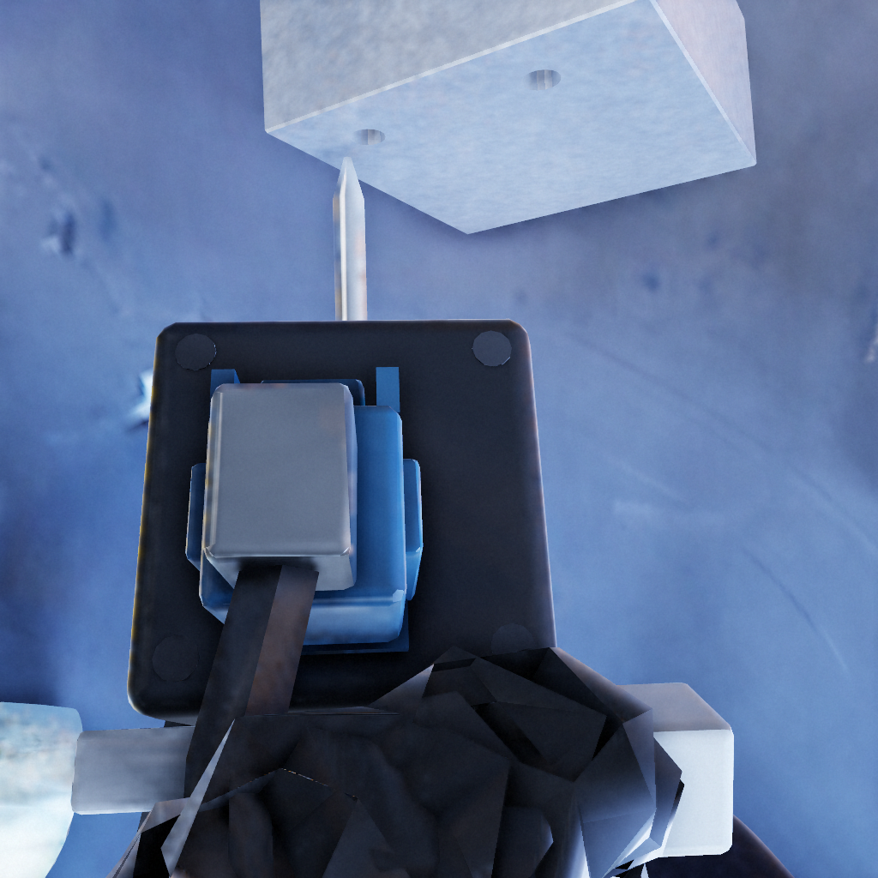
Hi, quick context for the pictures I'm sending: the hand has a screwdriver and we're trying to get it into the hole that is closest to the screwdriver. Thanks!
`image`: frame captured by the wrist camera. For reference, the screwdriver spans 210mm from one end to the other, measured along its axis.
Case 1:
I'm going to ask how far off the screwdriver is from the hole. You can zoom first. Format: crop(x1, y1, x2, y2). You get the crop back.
crop(270, 110, 440, 280)
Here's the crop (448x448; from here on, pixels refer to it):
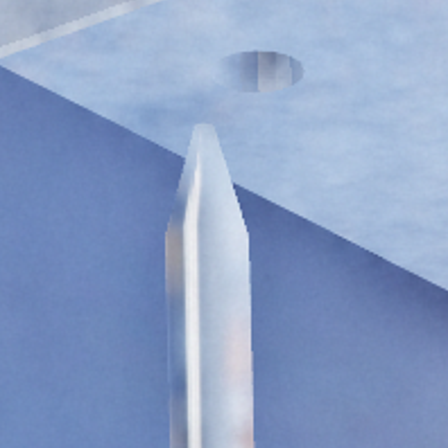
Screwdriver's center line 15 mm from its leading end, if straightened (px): (213, 328)
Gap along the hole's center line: 3 mm
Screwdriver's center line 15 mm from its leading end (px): (208, 331)

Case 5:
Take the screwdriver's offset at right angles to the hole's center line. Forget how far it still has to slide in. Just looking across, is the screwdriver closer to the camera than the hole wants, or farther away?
farther away

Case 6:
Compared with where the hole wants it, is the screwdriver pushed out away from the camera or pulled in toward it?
Pushed out
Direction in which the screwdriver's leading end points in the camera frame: [-0.02, -1.00, 0.04]
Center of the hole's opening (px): (257, 72)
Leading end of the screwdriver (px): (204, 126)

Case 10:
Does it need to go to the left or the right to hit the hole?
right

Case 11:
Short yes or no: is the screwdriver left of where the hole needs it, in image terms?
Yes
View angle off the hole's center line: 66°

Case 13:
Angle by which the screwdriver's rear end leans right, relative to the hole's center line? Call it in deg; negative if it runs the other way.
-1

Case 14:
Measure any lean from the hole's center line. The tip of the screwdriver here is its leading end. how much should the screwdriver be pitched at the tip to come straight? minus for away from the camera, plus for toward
-2°

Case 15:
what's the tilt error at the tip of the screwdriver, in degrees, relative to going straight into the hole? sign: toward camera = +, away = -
+2°
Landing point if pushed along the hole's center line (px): (202, 92)
